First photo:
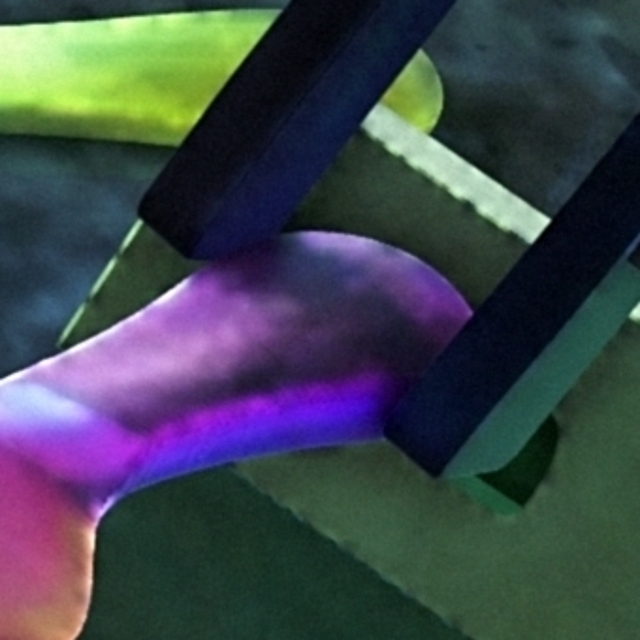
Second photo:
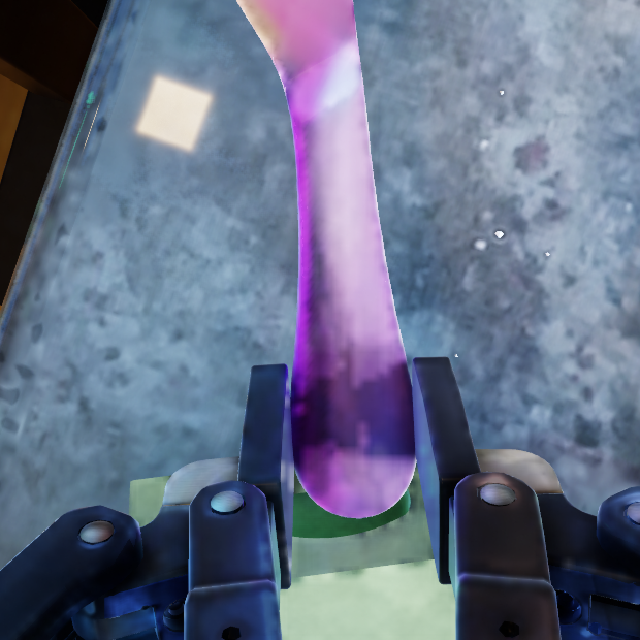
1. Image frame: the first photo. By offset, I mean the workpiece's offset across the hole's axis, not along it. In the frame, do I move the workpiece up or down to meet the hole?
down
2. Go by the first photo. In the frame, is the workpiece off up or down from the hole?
up
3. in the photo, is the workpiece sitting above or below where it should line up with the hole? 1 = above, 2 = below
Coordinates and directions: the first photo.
1
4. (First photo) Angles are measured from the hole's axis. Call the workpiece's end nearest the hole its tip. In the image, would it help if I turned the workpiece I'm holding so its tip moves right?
No
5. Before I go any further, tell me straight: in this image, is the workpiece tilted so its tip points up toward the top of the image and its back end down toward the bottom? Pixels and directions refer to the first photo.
Yes
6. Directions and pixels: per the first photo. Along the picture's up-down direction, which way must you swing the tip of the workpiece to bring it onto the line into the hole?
Downward
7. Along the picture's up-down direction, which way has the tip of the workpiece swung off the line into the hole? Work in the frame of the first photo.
Upward
